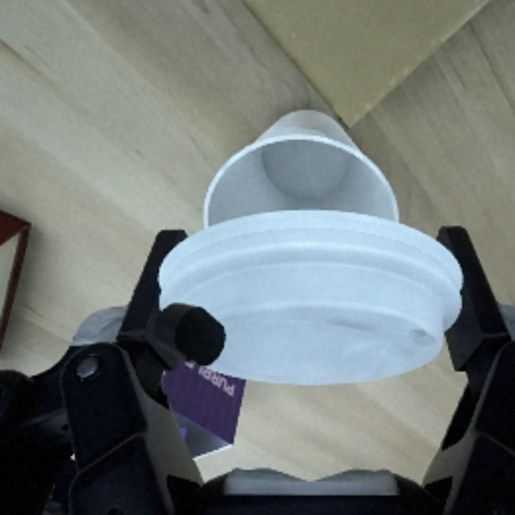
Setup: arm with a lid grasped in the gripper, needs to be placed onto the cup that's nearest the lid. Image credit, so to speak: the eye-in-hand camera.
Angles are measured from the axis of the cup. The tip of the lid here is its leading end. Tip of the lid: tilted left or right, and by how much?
Left by 2°
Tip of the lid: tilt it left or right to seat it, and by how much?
Right by 2°
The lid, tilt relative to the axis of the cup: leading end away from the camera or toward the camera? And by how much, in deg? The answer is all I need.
toward, 21 degrees
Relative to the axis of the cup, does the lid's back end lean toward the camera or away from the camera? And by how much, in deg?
away, 21 degrees
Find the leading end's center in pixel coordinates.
x=311, y=303
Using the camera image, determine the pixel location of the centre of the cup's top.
x=301, y=232
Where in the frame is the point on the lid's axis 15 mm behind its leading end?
x=310, y=355
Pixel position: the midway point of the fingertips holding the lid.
x=311, y=224
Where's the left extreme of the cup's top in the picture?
x=203, y=227
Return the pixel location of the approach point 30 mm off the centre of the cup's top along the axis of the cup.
x=297, y=282
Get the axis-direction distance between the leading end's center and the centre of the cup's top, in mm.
39.6 mm
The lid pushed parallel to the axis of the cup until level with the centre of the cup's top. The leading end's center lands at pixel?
x=312, y=232
